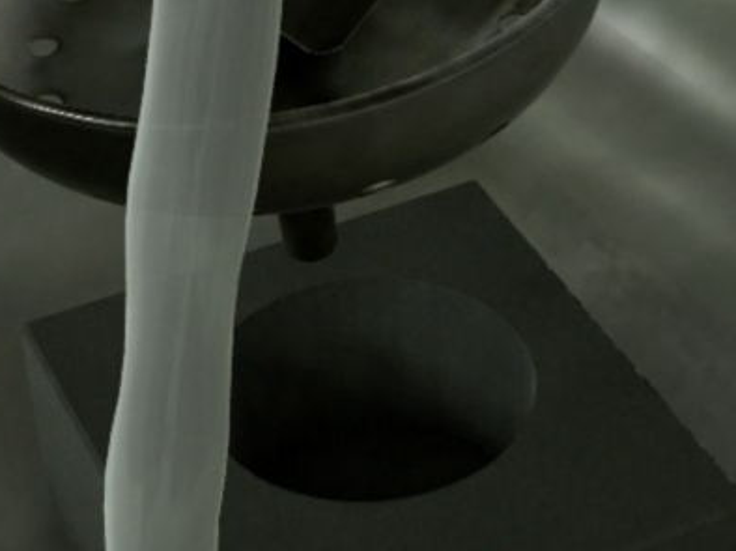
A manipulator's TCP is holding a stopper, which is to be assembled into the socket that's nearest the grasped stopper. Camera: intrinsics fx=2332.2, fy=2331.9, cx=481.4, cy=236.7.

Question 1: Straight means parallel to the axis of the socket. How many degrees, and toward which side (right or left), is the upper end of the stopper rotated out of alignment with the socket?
3.9° to the left

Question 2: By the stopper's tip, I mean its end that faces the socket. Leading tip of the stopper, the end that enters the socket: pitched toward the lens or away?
Away

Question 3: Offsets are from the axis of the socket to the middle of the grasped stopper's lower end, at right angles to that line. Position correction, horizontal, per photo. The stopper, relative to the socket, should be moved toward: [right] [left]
Right

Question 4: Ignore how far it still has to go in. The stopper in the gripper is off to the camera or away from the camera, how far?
Away from the camera, 4.8 mm.
